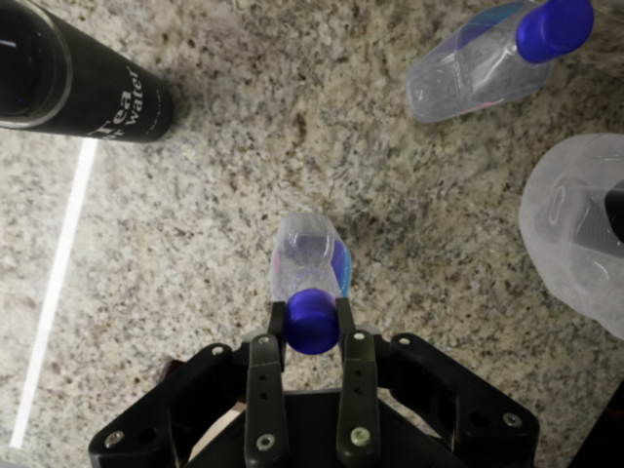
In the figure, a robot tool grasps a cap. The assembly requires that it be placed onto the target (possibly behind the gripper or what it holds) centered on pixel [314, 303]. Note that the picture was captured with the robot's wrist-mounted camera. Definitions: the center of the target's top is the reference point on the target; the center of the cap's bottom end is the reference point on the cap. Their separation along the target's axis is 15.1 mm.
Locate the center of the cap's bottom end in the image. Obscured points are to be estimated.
(311, 310)
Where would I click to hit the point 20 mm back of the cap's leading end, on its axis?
(312, 334)
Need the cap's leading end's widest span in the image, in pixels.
53 px
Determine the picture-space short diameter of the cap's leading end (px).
42 px
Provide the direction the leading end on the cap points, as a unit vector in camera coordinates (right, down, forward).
[-0.03, -0.44, 0.90]
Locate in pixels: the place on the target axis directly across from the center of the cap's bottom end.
(316, 314)
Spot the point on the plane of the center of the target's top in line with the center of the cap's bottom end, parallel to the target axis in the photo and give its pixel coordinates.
(310, 299)
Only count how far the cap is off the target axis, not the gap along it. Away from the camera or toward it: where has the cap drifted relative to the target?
Toward it
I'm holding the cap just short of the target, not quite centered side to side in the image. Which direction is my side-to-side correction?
Rightward.
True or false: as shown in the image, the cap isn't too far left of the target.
False
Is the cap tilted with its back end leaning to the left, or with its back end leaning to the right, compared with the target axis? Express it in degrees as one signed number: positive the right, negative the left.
-2
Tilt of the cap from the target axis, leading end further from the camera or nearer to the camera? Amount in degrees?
nearer, 13°
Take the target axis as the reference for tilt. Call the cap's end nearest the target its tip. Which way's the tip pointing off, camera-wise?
Toward the camera.
